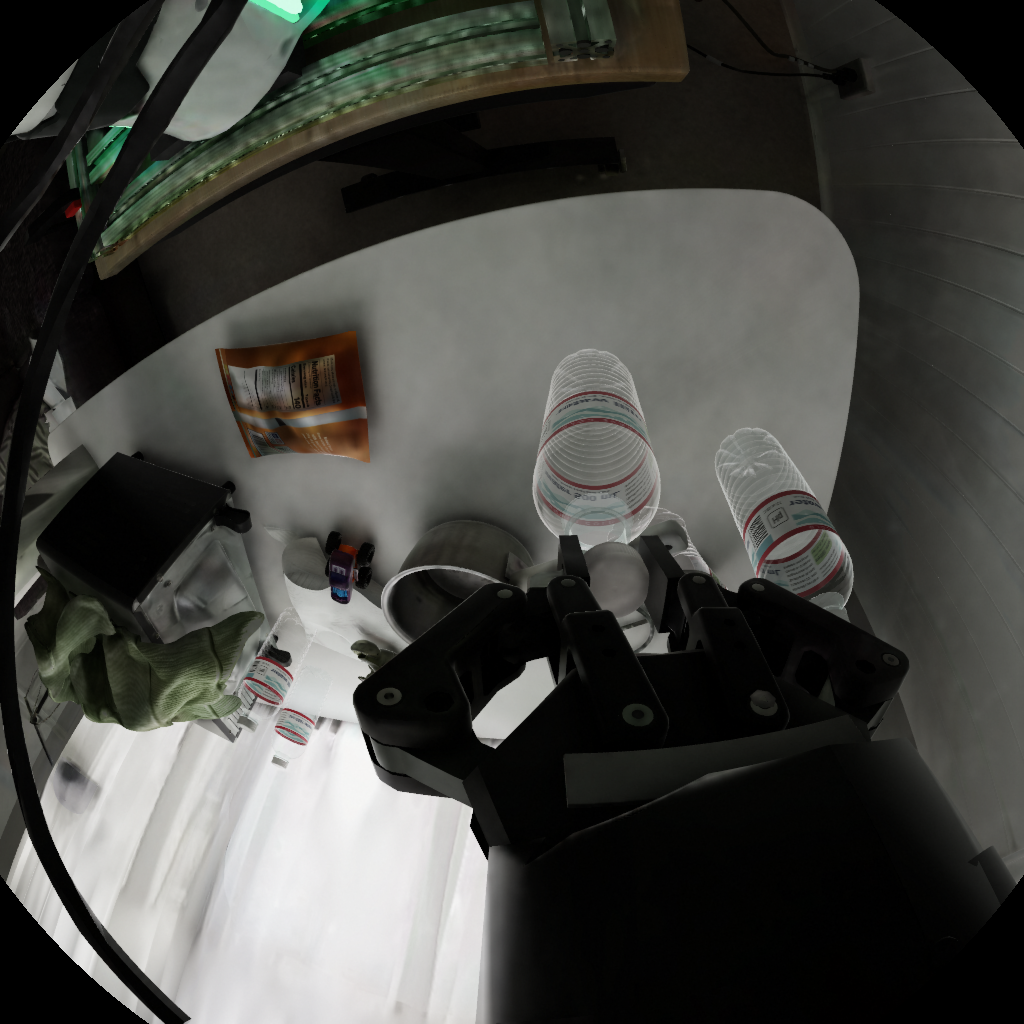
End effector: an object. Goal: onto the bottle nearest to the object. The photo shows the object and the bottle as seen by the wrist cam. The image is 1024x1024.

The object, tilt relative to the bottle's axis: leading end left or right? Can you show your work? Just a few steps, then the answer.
Leading end at [609, 575]
10 mm back along its center line: [614, 587]
If it were straight, that would be at [610, 594]
The difference has a component of 4.2 px right
At about 2.75 px/mm, that's 4.2 / 2.75 = 1.5 mm
Its tail end leans asin(1.5 / 10) = 9° that way, so its leading end points left
Answer: Left
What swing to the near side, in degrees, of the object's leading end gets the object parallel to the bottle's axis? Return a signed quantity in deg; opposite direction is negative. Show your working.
Leading end at [609, 575]
10 mm back along its center line: [614, 587]
If it were straight, that would be at [610, 594]
The difference has a component of 5.8 px to the near side
At about 1.85 px/mm, that's 5.8 / 1.85 = 3.1 mm
Its tail end leans asin(3.1 / 10) = 18° that way, so its leading end points to the far side
Answer: 18
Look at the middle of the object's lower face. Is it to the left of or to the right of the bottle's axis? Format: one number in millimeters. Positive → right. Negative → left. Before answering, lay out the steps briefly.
Leading end at [609, 575], bottle at [597, 535]
Gap along the axis ≈ 22.1 mm
Pushed straight on, it lands at [608, 537]
Its miss has a component of 10.3 px right
Scale that way ≈ 2.38 px/mm
Offset = 10.3 / 2.38 = 4.3 mm
Answer: 4.3
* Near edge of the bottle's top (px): [596, 508]
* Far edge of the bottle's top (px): [598, 560]
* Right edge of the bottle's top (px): [631, 534]
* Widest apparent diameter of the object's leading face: 72 px
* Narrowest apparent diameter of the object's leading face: 63 px
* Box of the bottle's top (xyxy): [564, 509, 631, 559]
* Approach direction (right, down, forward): [0.14, -0.61, 0.78]
